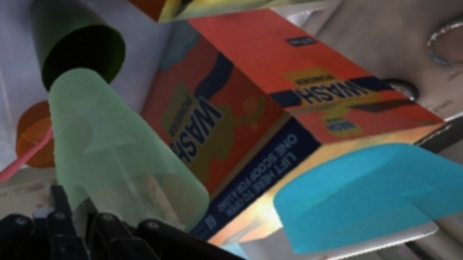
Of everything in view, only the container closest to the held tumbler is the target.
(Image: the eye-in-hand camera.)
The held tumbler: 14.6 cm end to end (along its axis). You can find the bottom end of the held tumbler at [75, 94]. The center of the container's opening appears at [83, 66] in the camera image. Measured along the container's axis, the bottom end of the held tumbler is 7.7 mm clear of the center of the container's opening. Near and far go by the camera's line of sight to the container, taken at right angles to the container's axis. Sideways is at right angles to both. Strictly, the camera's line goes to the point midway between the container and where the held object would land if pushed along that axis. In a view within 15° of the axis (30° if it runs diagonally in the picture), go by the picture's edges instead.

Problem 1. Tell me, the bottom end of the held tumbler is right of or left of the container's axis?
Left

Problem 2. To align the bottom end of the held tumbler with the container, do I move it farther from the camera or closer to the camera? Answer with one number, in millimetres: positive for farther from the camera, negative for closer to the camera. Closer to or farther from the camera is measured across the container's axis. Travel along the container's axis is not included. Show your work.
Leading end at [75, 94], container at [83, 66]
Gap along the axis ≈ 7.7 mm
Pushed straight in, it lands at [73, 89]
Its miss has a component of 14.2 px farther from the camera
Scale that way ≈ 0.8 px/mm
Offset = 14.2 / 0.8 = 17.7 mm
Final answer: -17.7

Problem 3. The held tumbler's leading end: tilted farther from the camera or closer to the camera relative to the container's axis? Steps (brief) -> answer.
If it were straight, the held tumbler would be seen about 45° from end-on
It's seen about 33° from end-on
Its back end leans 45 - 33 = 12° closer to the camera, so its leading end points farther from the camera
Final answer: Farther

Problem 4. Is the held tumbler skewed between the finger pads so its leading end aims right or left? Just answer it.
Left

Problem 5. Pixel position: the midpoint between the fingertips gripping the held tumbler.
[65, 200]

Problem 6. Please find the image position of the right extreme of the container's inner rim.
[123, 42]

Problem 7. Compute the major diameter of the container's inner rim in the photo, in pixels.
90 px

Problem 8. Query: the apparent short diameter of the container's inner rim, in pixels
64 px

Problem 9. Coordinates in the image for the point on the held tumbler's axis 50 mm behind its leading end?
[89, 124]

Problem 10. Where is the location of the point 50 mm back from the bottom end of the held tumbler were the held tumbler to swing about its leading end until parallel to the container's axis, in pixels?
[94, 131]
